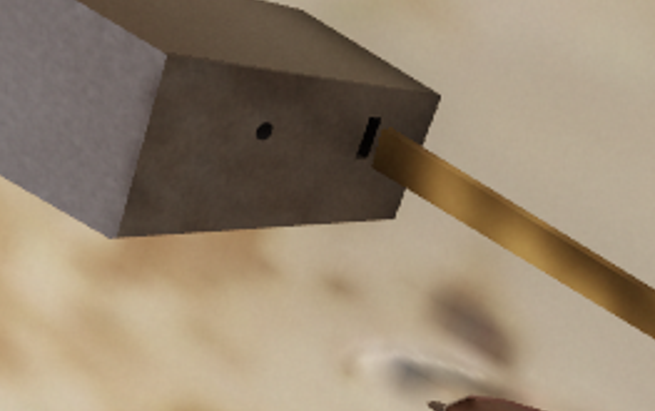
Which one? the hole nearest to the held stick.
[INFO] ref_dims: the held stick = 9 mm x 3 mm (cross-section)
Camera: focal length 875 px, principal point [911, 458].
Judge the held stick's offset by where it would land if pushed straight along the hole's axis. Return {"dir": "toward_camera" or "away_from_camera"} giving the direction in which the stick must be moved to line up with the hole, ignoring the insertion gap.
{"dir": "away_from_camera"}
